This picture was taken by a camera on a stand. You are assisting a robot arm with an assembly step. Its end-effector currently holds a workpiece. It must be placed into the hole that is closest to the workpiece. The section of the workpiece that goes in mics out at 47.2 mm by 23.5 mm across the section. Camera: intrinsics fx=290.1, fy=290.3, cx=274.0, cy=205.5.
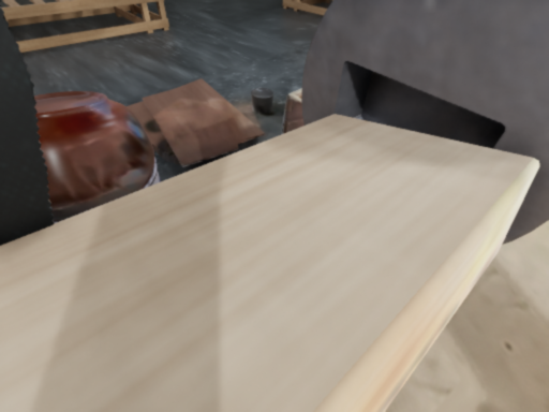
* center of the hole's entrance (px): (397, 128)
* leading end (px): (406, 174)
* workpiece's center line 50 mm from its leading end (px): (249, 284)
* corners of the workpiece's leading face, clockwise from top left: (334, 111), (544, 157), (497, 254), (331, 183)
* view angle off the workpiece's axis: 35°
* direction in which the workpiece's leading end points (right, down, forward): [0.75, -0.42, 0.52]
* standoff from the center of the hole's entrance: 15.7 mm
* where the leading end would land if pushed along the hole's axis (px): (438, 153)
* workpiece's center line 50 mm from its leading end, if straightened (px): (242, 283)
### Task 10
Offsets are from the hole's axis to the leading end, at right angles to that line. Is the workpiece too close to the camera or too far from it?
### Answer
Too close
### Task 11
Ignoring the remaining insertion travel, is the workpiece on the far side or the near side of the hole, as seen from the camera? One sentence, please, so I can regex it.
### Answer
It is on the near side.
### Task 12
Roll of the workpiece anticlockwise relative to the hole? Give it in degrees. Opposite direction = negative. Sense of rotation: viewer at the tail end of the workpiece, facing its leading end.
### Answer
13
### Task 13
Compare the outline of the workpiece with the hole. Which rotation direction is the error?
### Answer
Counterclockwise
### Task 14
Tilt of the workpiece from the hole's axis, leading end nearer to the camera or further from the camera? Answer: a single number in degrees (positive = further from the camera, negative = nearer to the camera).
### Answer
4
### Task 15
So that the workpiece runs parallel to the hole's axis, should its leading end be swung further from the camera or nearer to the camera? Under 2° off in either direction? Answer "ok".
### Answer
nearer
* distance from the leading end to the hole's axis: 13.9 mm
